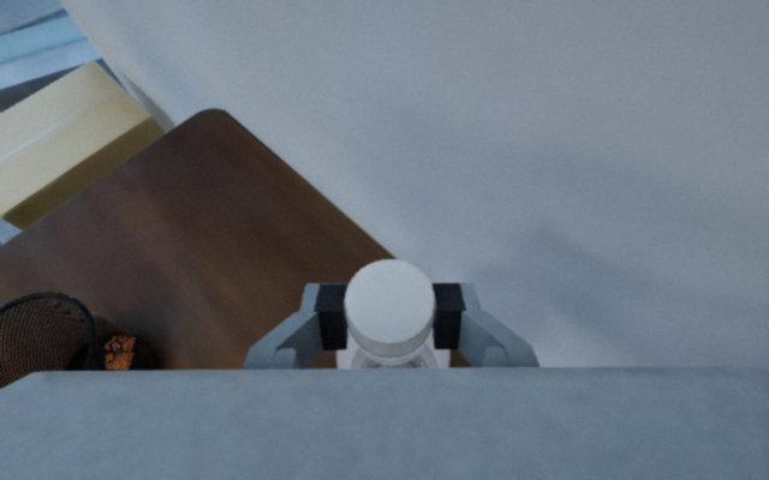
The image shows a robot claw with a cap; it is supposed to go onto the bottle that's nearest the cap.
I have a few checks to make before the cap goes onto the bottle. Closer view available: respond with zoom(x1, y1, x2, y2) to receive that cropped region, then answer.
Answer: zoom(310, 250, 470, 410)
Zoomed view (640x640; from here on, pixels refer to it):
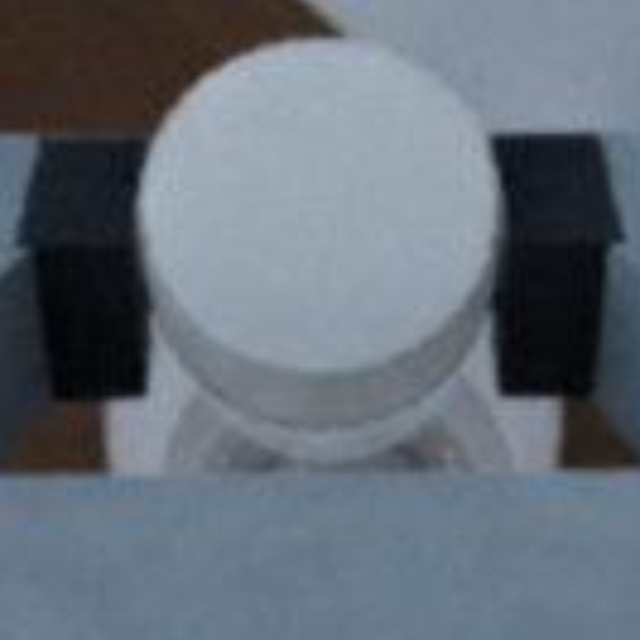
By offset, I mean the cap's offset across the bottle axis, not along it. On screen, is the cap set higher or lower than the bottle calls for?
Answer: lower
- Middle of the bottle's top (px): x=325, y=302
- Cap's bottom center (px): x=320, y=263
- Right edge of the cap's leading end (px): x=491, y=262
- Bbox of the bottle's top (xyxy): [174, 160, 477, 456]
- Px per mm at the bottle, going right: 9.2
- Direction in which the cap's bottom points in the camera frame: [0.01, 0.46, 0.89]
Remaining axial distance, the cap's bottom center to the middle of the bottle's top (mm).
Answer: Unclear from nearly end-on: probably 18 to 38 mm. A side view would help.
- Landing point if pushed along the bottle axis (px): x=325, y=341
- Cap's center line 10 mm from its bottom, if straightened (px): x=318, y=231
